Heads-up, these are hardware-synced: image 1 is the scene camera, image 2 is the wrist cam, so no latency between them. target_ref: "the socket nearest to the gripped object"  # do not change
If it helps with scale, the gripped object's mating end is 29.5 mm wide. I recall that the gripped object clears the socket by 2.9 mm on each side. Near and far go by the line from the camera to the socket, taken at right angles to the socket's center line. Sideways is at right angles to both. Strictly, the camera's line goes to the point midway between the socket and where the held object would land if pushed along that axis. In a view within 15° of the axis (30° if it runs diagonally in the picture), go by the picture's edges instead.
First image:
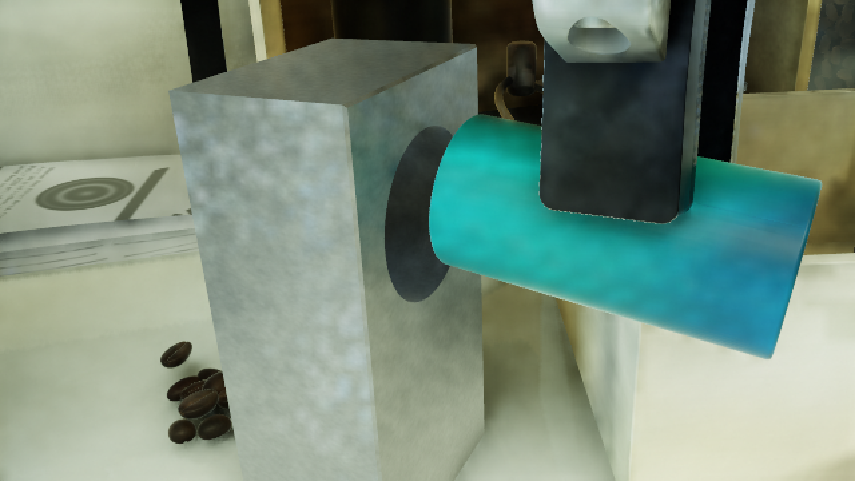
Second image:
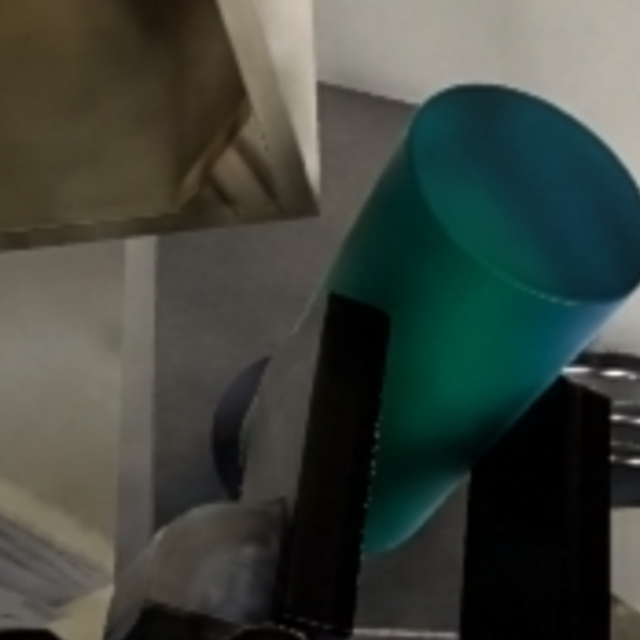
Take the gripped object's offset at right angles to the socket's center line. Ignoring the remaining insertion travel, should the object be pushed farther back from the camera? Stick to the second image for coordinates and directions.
Yes.
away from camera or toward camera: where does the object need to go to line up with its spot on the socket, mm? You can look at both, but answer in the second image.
away from camera, 5.4 mm
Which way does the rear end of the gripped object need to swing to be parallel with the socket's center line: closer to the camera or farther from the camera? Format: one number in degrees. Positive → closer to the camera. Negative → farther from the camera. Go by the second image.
6.0
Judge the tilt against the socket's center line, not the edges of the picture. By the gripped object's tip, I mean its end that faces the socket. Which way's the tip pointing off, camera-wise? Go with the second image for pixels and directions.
Toward the camera.
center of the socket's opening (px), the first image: (428, 214)
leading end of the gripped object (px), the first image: (465, 190)
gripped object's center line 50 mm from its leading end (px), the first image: (738, 257)
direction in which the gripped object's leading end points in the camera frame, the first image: [-0.87, -0.25, 0.42]
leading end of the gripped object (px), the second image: (337, 464)
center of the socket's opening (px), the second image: (326, 450)
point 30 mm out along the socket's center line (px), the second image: (396, 352)
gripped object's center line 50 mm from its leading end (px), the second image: (498, 240)
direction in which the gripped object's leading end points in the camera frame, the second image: [-0.42, 0.46, 0.78]
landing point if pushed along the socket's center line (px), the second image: (321, 485)
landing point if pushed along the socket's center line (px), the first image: (429, 185)
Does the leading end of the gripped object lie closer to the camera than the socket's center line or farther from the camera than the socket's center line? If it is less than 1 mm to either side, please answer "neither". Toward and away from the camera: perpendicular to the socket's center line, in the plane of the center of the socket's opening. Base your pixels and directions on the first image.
closer
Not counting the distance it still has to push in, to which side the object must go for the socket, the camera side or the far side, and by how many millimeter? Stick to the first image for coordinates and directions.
To the far side, 1.5 mm.
